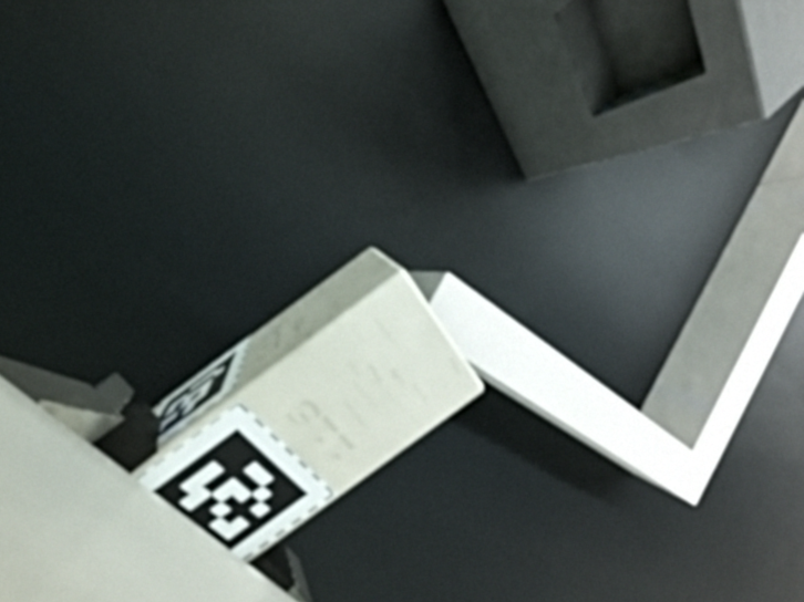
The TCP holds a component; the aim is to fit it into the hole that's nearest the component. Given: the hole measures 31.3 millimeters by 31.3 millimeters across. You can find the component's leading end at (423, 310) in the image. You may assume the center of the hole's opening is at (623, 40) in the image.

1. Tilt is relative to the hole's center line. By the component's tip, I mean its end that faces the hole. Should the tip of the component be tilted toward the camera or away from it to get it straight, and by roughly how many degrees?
Away from the camera, 13°
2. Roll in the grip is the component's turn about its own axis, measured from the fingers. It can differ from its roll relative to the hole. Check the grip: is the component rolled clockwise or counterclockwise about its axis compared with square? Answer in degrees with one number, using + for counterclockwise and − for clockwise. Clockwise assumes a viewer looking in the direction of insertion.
0
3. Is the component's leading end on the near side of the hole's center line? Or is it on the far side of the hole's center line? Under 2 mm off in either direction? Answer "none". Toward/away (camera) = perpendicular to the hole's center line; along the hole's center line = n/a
none
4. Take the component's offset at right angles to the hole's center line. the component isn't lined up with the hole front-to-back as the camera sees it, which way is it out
forward, toward the camera
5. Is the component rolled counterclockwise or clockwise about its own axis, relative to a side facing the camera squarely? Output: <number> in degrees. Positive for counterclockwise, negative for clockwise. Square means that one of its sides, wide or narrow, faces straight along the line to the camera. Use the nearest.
-24
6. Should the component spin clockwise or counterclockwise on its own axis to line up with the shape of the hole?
counterclockwise
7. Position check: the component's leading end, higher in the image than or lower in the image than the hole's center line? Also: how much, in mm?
lower, 20.8 mm
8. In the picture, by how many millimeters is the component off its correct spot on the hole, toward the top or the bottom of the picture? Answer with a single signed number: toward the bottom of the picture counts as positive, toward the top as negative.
+20.8 mm
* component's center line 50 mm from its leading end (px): (240, 445)
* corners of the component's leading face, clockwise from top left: (371, 245), (404, 268), (486, 390), (435, 336)
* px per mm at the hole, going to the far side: 4.3
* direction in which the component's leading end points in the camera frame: [0.80, -0.59, -0.02]
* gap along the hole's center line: 88.4 mm
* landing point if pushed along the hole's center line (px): (672, 103)
